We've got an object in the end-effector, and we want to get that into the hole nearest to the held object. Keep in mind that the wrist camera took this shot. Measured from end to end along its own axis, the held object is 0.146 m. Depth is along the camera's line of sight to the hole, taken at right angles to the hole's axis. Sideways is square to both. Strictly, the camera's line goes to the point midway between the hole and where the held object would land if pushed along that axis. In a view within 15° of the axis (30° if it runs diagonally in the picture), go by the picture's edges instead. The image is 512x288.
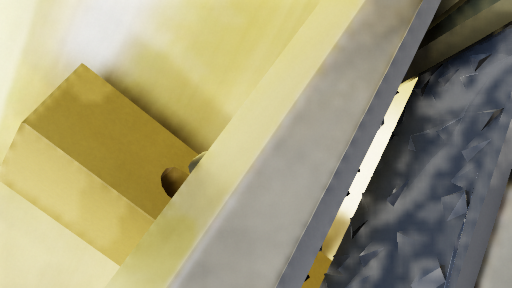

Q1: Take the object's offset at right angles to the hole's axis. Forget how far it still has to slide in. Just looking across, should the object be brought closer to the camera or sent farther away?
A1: farther away
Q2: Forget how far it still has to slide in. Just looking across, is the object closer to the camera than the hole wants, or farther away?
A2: closer
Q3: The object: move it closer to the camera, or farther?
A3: Farther
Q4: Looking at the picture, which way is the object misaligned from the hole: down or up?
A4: Down
